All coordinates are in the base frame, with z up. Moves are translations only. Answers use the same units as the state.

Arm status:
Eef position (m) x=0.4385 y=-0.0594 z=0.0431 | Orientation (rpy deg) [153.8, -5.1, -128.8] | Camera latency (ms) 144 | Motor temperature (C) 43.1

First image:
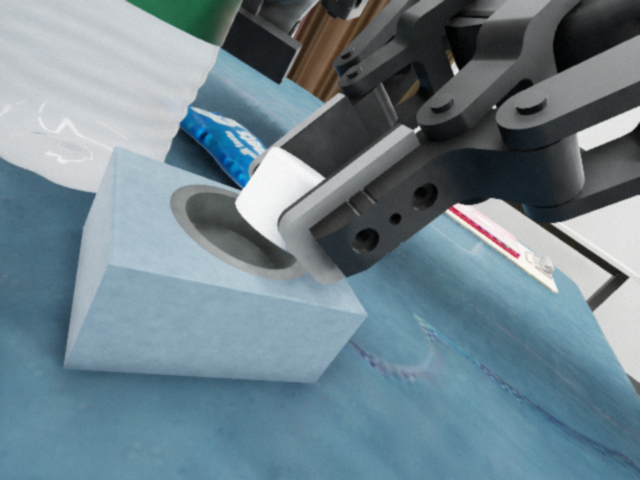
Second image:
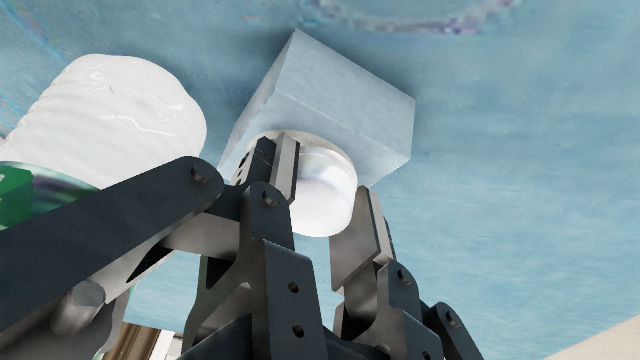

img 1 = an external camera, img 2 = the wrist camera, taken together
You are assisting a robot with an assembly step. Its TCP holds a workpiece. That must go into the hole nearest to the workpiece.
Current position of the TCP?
x=0.4385 y=-0.0594 z=0.0431
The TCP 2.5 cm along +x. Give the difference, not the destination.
x=0.0250 y=0.0000 z=0.0000
